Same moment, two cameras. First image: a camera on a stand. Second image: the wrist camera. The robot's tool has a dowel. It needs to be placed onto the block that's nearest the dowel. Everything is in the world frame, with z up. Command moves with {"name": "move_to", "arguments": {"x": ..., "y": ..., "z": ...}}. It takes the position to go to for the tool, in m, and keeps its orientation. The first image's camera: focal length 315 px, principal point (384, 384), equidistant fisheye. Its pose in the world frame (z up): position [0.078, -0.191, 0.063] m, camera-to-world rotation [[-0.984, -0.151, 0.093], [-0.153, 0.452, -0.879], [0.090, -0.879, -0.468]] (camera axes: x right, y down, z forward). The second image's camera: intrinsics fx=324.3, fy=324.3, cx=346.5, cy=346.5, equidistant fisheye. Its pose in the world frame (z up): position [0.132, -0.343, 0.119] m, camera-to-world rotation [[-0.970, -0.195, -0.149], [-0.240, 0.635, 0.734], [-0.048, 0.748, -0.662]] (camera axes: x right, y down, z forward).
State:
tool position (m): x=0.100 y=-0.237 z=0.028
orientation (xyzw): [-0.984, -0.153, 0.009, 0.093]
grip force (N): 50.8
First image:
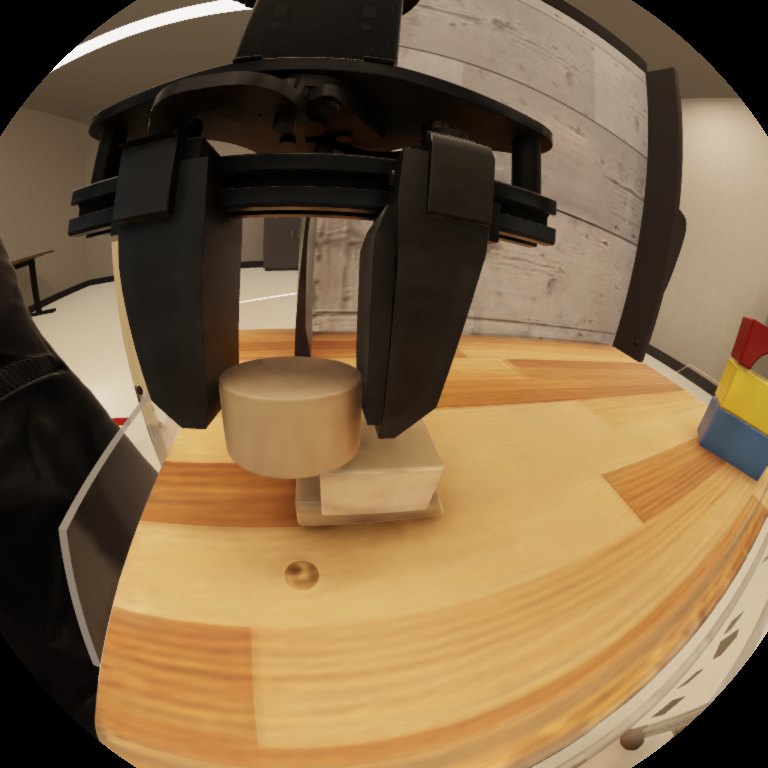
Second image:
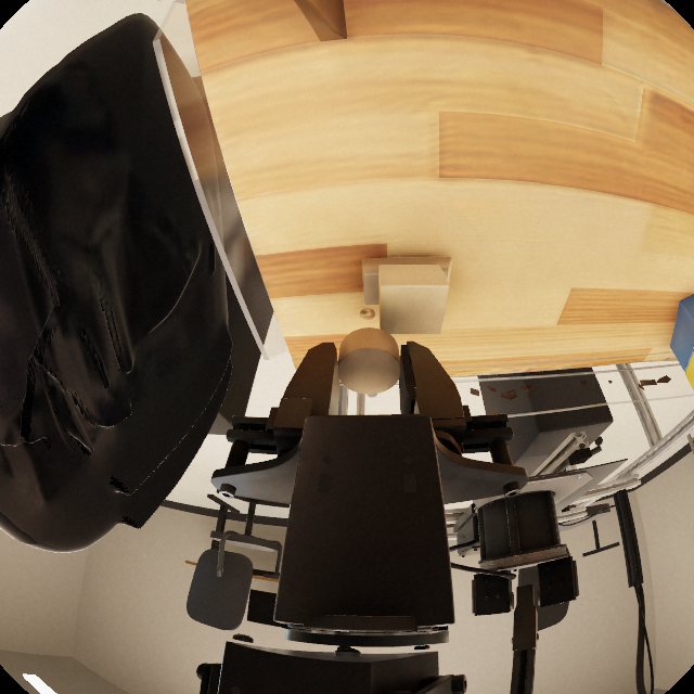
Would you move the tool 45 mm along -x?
{"name": "move_to", "arguments": {"x": 0.055, "y": -0.237, "z": 0.028}}
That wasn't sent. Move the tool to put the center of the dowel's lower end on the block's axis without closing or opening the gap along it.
{"name": "move_to", "arguments": {"x": 0.086, "y": -0.258, "z": 0.028}}
